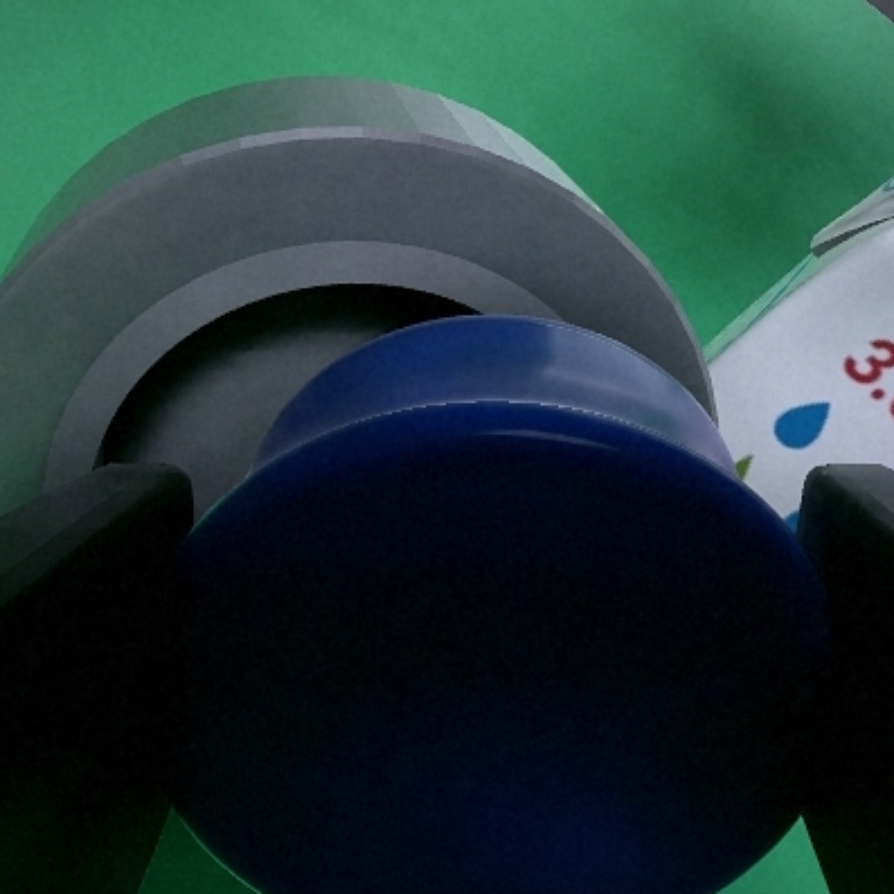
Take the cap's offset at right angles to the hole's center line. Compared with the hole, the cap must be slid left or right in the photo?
Left

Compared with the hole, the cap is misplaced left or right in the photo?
Right

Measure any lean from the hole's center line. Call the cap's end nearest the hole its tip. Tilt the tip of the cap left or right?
Left

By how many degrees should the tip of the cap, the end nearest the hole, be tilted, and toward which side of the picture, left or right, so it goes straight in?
11.1° to the left

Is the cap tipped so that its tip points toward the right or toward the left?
Its tip points toward the right.
